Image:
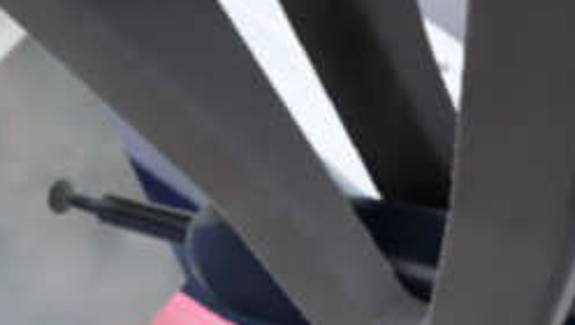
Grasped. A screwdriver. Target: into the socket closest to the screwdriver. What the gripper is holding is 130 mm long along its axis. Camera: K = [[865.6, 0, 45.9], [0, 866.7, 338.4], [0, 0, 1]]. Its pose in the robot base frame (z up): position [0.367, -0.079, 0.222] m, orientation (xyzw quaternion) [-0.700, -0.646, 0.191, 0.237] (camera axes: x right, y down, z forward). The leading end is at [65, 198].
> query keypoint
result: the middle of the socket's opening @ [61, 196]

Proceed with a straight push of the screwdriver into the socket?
Yes. It's lined up and straight, so guide it straight in.

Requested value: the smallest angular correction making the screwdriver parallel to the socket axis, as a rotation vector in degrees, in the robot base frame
[1, -1, -1]

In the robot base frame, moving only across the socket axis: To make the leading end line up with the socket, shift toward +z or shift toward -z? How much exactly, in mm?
0.1 mm +z

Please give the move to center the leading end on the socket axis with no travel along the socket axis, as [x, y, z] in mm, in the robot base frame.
[-0.1, 0.0, 0.1]
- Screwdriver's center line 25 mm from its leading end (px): [180, 227]
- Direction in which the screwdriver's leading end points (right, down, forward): [-0.66, -0.29, 0.70]
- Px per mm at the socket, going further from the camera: 4.4
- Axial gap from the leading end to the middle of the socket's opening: 1.1 mm
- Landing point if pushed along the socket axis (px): [61, 197]
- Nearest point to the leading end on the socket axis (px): [65, 197]
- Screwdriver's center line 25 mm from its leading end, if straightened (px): [178, 226]
